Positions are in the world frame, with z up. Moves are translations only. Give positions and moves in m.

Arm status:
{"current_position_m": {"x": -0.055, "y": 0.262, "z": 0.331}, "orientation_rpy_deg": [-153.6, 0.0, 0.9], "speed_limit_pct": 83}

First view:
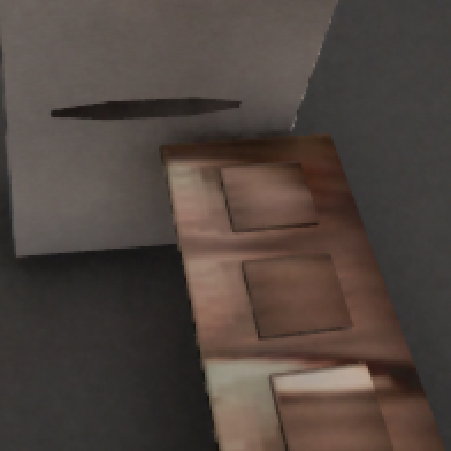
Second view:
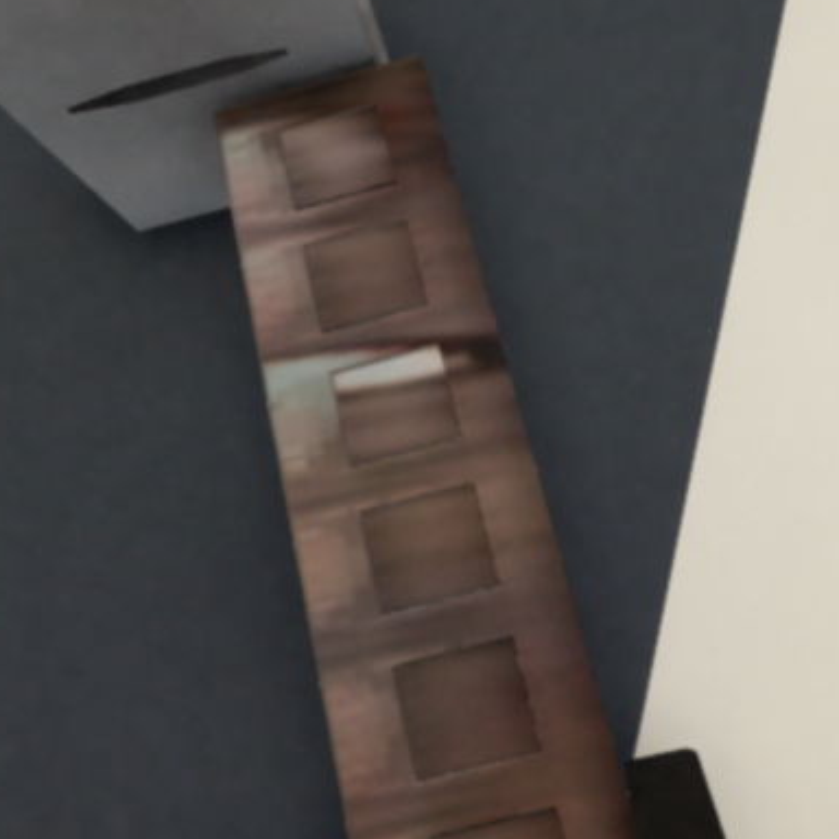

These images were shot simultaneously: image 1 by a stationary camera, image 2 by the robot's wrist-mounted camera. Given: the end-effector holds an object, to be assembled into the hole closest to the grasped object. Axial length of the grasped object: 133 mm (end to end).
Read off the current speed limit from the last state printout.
83%
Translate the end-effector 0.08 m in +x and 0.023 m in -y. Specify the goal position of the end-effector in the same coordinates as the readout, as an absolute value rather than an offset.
{"x": 0.025, "y": 0.239, "z": 0.331}
